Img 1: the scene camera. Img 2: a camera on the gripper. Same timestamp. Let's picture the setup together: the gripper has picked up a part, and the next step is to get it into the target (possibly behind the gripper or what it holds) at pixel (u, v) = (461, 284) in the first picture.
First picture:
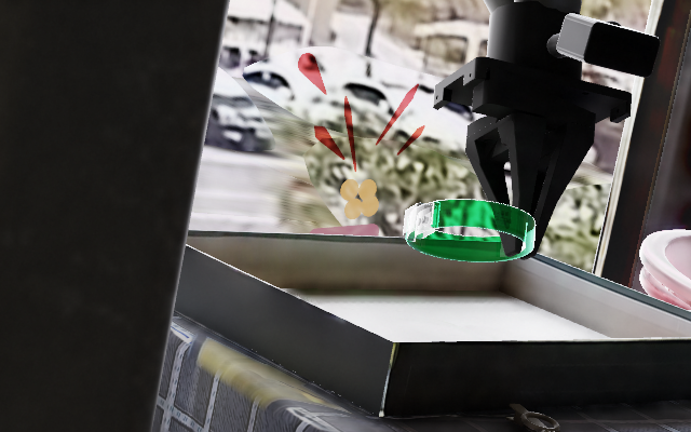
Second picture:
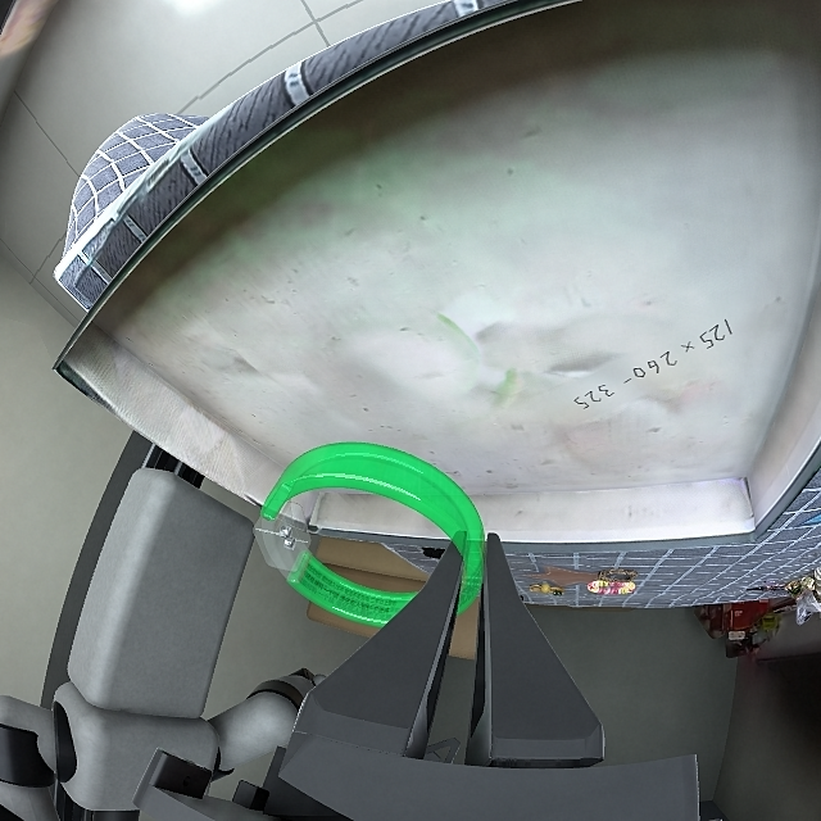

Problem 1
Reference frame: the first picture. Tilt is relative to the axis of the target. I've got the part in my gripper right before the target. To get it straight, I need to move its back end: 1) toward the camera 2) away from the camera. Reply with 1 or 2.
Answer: 1

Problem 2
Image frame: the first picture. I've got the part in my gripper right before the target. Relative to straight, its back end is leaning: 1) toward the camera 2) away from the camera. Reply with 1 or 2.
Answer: 2

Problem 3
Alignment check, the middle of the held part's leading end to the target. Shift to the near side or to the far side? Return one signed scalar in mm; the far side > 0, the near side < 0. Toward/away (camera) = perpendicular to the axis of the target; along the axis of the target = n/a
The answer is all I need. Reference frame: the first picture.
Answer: 2.4

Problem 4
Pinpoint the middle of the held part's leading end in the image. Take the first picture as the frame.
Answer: (469, 244)

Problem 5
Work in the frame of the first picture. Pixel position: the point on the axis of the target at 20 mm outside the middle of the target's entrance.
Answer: (468, 251)

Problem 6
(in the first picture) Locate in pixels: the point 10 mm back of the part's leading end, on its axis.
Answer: (470, 227)

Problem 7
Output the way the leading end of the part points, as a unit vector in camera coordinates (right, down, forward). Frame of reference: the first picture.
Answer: [-0.10, 0.95, -0.28]

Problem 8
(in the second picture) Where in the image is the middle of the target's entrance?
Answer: (396, 469)

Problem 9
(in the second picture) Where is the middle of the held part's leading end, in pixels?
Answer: (376, 535)

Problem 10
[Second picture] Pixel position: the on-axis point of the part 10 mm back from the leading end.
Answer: (368, 558)

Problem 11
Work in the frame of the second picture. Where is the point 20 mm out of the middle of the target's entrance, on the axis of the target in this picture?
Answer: (382, 522)

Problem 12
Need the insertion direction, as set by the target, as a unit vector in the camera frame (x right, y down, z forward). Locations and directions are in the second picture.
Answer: [0.21, -0.83, 0.51]

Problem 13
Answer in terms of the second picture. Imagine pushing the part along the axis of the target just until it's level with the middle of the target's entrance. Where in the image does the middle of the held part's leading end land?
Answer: (393, 470)

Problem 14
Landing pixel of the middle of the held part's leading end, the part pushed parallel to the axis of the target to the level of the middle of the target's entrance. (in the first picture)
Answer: (460, 285)

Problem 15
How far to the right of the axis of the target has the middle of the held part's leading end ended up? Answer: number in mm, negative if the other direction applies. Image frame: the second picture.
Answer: -0.9

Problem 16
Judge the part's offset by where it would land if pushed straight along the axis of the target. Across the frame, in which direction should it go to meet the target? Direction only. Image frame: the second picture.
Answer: right
